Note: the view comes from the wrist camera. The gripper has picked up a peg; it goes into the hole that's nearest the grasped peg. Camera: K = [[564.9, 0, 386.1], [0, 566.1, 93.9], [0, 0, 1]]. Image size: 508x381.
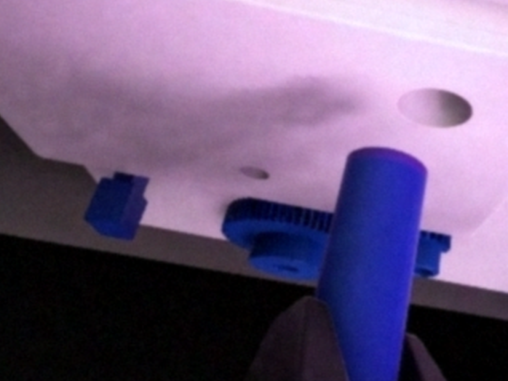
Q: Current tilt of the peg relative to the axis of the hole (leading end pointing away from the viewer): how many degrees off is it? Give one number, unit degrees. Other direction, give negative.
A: 0

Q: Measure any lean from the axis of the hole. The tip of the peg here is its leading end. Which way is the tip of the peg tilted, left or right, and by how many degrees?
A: Right, 2 degrees

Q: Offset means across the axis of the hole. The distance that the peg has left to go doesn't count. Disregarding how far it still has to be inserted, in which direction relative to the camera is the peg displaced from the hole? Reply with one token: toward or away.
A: toward

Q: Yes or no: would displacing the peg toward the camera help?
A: No

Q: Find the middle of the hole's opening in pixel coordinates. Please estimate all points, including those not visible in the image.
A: [434, 109]

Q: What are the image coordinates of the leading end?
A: [387, 164]

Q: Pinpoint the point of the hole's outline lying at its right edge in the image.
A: [471, 115]

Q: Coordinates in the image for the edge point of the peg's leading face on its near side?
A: [388, 146]

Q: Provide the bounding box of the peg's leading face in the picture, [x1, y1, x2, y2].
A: [347, 145, 428, 182]

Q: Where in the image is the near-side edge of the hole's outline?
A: [438, 89]

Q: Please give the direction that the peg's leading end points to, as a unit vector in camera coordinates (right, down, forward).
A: [0.18, -0.84, 0.52]

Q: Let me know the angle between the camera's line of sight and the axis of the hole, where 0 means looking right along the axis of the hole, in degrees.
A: 59°

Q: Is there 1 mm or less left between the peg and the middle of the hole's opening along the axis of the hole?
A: no

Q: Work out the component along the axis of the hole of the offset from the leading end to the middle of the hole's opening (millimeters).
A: 19 mm

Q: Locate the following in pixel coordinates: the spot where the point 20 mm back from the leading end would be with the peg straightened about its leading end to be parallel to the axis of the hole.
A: [371, 268]

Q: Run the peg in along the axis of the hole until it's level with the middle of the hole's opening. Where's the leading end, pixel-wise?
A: [400, 83]
